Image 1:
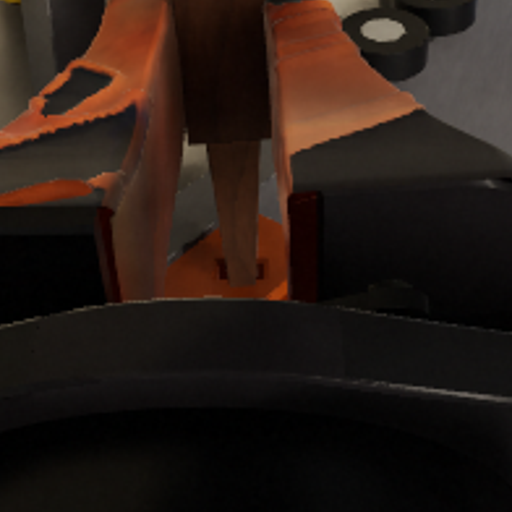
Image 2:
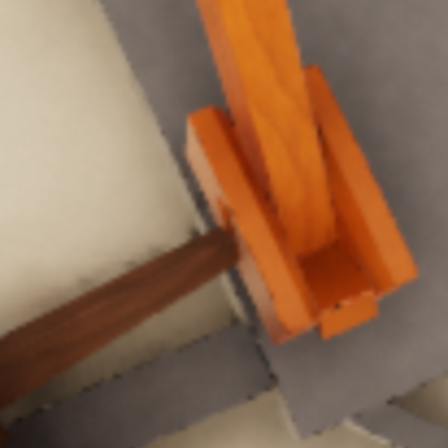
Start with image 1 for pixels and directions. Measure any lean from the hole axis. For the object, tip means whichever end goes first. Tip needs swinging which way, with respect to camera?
Toward the camera.
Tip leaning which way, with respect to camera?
Away from the camera.
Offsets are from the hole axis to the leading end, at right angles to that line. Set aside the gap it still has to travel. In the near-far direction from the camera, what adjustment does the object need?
Move it farther from the camera.
